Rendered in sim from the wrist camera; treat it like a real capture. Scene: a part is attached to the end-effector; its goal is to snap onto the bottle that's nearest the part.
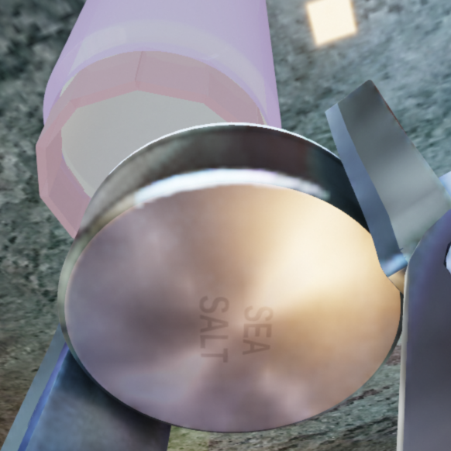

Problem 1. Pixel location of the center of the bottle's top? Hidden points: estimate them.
(158, 191)
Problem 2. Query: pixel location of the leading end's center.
(235, 265)
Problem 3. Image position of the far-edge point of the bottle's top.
(158, 269)
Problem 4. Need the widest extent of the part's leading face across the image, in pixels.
304
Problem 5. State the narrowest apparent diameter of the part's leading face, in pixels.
247
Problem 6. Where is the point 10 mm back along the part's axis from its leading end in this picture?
(235, 310)
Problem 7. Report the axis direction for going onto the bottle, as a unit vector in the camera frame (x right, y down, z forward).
[-0.05, -0.73, 0.68]
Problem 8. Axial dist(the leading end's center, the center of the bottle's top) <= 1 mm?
No
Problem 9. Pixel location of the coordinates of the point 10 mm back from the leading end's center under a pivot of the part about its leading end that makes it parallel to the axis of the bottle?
(236, 319)
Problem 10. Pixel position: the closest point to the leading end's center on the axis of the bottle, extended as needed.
(148, 258)
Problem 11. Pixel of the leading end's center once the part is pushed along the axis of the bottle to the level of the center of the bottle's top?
(234, 199)
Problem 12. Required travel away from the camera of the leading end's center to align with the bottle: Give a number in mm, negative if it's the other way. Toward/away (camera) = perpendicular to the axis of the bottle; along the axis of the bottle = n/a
-0.5
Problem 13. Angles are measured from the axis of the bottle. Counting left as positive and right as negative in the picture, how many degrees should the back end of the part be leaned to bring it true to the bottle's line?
-2°
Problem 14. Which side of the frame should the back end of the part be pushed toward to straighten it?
Right
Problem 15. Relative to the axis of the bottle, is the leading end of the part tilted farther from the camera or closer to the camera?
Farther
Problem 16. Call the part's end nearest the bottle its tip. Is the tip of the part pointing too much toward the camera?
No
